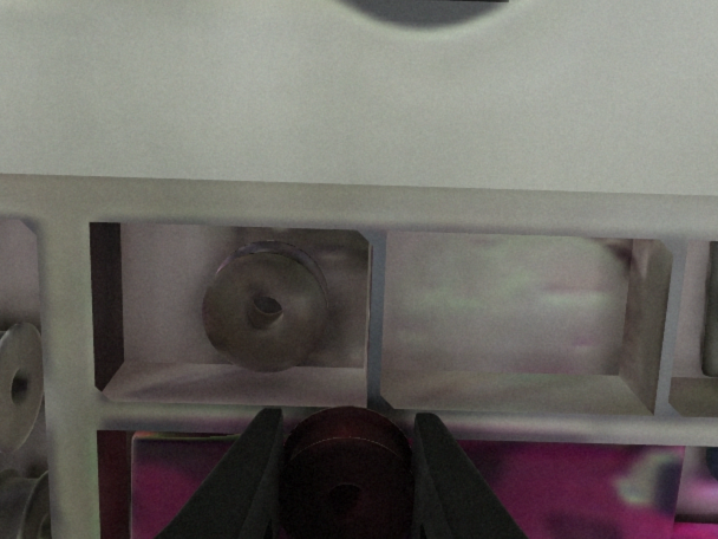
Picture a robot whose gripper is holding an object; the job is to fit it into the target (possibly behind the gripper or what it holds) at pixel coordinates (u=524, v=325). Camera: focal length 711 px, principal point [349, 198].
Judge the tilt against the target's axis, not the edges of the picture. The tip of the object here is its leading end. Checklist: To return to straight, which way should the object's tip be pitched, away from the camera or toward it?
The tip should be pitched 6° away from the camera.

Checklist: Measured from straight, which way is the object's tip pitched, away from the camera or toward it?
The tip is pitched 6° toward the camera.

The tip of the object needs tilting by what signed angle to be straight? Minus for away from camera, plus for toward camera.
-6°

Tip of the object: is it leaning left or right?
Right.

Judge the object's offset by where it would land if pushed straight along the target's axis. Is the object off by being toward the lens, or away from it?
Away from the lens, 12.5 mm.

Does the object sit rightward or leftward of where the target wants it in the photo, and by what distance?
Leftward, 32.2 mm

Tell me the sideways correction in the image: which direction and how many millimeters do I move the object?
Right, 32.2 mm
